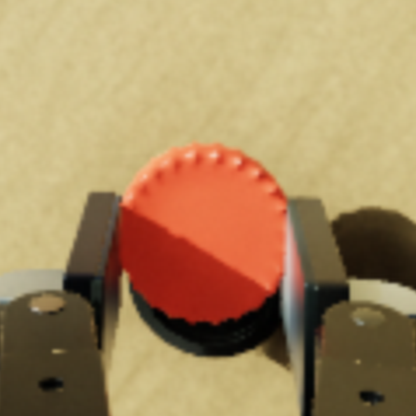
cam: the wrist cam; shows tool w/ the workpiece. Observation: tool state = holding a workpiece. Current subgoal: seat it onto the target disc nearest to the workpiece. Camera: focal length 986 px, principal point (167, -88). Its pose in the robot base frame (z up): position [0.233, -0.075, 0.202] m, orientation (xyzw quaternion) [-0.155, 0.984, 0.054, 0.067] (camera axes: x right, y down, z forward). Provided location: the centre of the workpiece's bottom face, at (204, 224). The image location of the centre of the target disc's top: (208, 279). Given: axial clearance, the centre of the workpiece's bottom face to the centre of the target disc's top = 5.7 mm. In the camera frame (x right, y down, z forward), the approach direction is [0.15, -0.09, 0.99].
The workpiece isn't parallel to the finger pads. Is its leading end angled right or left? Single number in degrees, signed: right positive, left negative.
0

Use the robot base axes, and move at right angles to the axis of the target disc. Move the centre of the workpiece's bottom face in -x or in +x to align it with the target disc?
-x

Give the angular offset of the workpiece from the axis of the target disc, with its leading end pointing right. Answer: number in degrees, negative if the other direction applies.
-7

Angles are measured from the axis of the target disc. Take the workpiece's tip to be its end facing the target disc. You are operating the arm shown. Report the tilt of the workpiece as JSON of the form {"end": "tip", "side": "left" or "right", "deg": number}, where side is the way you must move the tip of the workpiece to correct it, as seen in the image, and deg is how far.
{"end": "tip", "side": "right", "deg": 7}

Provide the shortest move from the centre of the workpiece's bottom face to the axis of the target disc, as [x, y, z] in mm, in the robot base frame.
[-4.1, 12.4, 0.0]

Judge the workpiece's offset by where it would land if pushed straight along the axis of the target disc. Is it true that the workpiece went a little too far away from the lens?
No

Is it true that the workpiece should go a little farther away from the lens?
Yes

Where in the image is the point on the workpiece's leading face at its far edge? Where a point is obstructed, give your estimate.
(184, 305)

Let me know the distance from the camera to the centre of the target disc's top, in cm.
20.1 cm

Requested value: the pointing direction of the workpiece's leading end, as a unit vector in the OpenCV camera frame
[0.03, -0.09, 1.00]

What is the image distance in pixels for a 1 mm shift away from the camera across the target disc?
5.0

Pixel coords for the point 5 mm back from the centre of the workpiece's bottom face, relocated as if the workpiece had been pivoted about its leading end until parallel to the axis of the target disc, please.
(201, 236)

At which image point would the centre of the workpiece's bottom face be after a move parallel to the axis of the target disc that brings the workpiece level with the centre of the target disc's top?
(208, 212)
